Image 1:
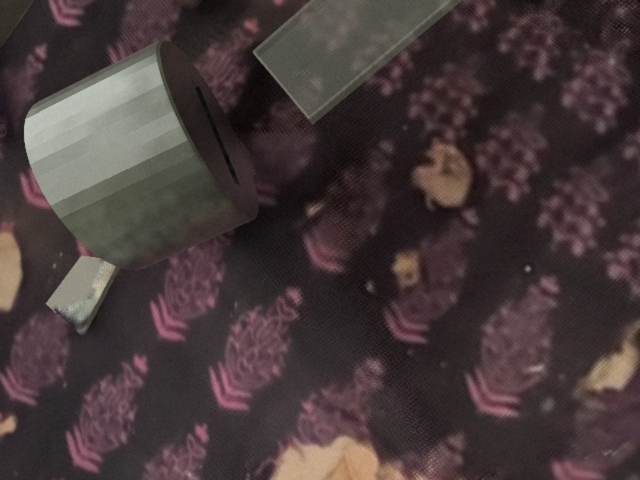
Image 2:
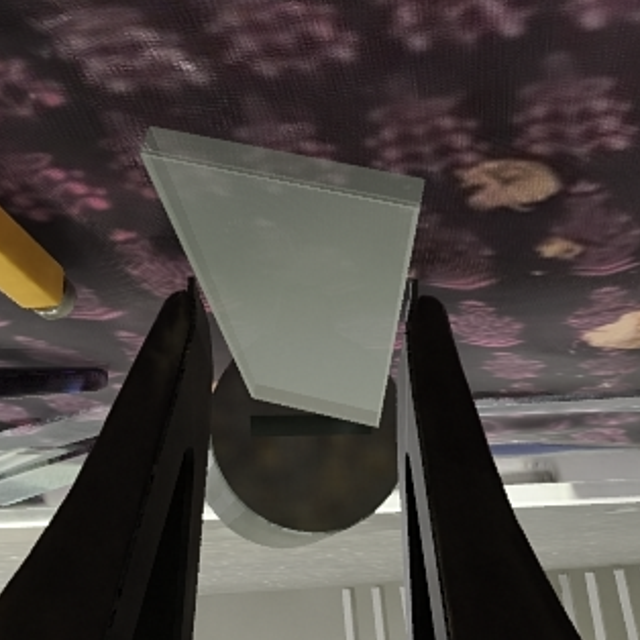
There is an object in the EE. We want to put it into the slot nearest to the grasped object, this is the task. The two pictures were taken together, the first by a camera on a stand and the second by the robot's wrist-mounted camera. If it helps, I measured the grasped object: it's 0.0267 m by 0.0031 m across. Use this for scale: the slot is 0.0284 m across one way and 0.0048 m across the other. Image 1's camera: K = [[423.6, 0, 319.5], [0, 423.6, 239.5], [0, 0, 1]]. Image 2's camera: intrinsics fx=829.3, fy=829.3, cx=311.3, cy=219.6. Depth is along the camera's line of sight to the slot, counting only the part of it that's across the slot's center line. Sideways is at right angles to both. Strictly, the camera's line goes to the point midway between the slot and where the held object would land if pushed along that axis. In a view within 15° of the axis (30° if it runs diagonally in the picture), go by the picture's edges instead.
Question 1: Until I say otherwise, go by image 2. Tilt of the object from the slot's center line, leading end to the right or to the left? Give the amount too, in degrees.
right, 15°
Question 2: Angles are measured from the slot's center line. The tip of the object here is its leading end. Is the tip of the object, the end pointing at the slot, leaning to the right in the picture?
Yes
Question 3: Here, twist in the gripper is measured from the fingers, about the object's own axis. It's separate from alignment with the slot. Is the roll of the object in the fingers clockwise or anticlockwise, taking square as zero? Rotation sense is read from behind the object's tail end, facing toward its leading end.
clockwise
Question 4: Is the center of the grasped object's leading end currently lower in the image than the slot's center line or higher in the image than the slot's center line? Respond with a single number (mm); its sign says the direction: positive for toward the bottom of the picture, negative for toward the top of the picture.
0.4
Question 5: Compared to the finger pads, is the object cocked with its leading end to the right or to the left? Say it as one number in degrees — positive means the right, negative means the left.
0
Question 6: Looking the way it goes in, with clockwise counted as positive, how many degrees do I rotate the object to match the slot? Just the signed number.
-17
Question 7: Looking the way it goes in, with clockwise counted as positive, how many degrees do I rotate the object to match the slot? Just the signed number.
-17
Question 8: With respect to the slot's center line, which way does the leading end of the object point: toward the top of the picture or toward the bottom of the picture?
up
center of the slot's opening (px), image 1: [216, 133]
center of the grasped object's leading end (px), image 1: [281, 86]
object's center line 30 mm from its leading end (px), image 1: [377, 4]
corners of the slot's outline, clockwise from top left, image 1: [191, 79], [198, 86], [240, 186], [234, 183]
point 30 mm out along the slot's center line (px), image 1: [325, 81]
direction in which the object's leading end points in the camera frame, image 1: [-0.78, 0.62, 0.10]
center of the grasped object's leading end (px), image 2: [316, 405]
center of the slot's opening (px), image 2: [311, 424]
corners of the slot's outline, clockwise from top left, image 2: [249, 415], [370, 413], [372, 434], [250, 436]
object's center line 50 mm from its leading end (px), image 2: [305, 335]
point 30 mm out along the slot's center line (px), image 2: [345, 391]
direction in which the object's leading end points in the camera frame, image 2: [0.04, 0.42, 0.91]
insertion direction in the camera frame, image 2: [-0.22, 0.44, 0.87]
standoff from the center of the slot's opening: 19.6 mm
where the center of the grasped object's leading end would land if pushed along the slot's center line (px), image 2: [296, 426]
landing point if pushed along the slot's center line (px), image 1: [210, 120]
